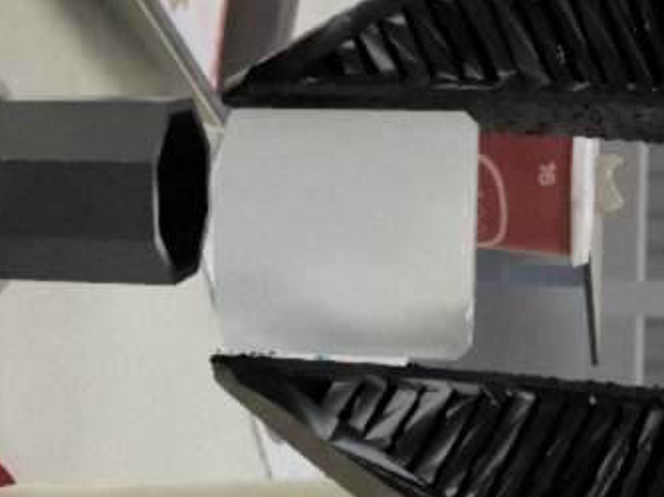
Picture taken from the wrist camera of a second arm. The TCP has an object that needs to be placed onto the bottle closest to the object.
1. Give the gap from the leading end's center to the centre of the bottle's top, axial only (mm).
6 mm

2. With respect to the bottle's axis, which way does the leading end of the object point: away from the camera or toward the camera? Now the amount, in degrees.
toward, 6°

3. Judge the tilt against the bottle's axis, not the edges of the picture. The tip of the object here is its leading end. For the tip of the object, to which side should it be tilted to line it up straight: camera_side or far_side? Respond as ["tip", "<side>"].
["tip", "far_side"]

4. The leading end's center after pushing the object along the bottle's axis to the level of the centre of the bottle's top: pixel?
[182, 229]

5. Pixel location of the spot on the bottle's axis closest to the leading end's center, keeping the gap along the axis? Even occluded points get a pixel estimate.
[237, 191]

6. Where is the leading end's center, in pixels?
[236, 231]

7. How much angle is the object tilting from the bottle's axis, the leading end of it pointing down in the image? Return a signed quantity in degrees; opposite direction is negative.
0

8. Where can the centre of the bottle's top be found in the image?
[183, 190]

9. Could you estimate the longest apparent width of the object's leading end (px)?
244 px

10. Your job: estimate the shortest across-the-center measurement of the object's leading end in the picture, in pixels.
43 px
